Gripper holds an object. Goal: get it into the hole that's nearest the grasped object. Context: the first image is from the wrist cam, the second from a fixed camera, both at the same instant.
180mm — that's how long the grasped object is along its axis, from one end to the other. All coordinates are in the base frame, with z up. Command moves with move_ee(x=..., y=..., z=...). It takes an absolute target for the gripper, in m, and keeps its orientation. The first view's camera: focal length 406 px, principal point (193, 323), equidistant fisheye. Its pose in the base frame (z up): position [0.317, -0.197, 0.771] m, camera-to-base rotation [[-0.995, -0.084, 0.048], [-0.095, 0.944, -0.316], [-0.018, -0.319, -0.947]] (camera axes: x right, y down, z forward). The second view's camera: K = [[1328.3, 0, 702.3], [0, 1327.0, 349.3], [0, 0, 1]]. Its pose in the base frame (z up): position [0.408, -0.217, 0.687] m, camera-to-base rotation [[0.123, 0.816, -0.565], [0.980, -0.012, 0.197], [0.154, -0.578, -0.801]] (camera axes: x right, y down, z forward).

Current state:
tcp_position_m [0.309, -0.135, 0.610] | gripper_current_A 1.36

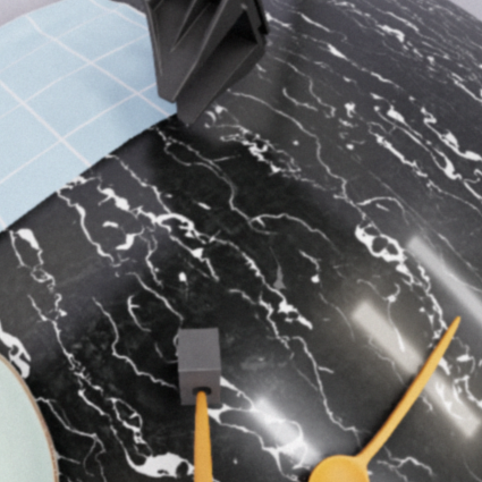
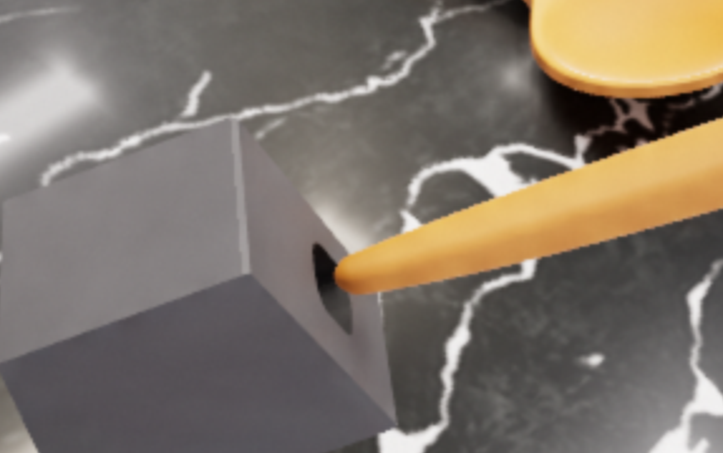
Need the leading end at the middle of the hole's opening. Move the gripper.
move_ee(x=0.309, y=-0.135, z=0.608)

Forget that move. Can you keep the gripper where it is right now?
move_ee(x=0.309, y=-0.135, z=0.610)
